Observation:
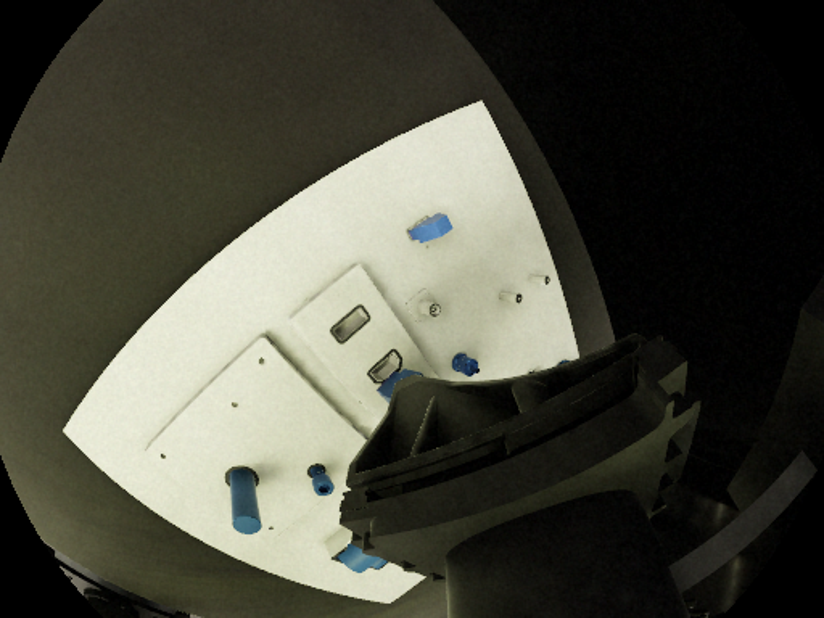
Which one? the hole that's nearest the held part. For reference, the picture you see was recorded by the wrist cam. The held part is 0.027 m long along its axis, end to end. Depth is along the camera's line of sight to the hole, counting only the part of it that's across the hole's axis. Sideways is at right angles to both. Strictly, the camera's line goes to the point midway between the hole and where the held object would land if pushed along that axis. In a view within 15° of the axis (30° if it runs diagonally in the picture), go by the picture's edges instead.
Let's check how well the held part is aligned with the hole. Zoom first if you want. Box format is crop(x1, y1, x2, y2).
crop(280, 300, 450, 470)
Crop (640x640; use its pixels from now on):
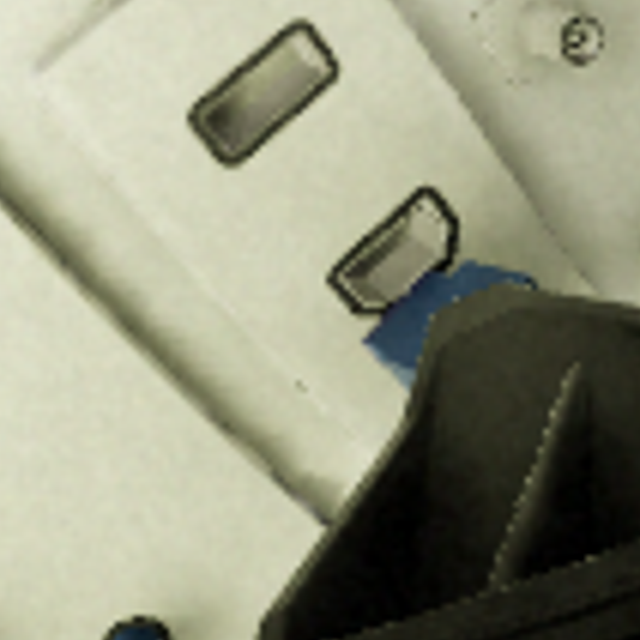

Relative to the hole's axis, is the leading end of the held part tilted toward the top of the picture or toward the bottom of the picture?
Down

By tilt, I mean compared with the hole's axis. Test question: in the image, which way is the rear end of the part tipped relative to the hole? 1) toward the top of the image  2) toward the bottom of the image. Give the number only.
1

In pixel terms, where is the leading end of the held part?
(407, 321)

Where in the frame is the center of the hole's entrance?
(400, 259)

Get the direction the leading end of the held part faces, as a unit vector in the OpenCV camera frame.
[-0.60, 0.02, 0.80]

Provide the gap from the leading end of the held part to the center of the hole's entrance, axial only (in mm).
7 mm

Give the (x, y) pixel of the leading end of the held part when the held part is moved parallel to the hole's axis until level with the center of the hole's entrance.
(389, 306)
